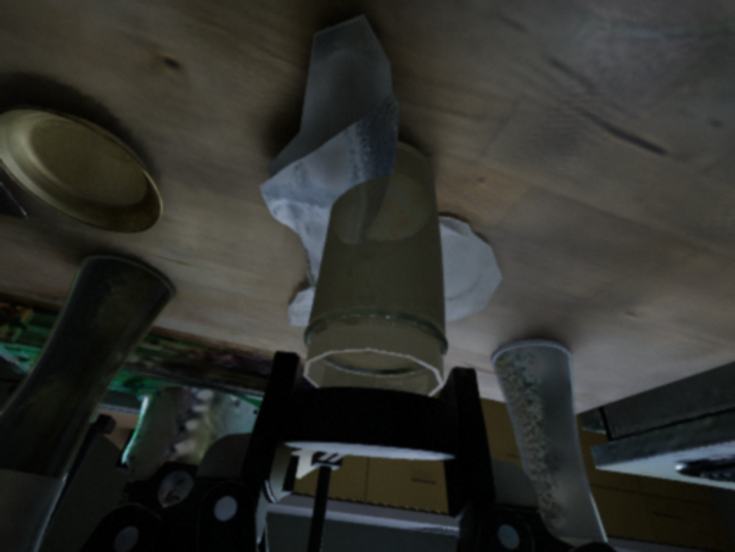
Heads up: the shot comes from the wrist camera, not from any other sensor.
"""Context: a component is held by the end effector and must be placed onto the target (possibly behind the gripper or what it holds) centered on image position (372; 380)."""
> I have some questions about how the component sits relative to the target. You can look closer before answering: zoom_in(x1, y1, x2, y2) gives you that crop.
zoom_in(240, 250, 540, 550)
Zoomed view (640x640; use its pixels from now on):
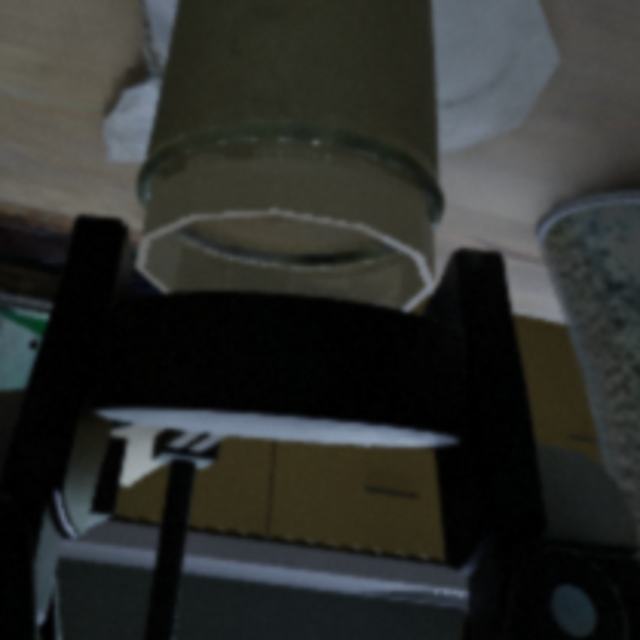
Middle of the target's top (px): (282, 277)
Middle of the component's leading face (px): (282, 328)
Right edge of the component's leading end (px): (460, 343)
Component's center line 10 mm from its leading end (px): (276, 403)
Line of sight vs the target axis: 68.9°
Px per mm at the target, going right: 6.7
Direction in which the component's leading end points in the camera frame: [0.08, -0.87, 0.49]
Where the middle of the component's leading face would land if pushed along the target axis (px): (286, 278)
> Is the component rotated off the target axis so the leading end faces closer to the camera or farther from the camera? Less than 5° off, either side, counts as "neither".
Closer
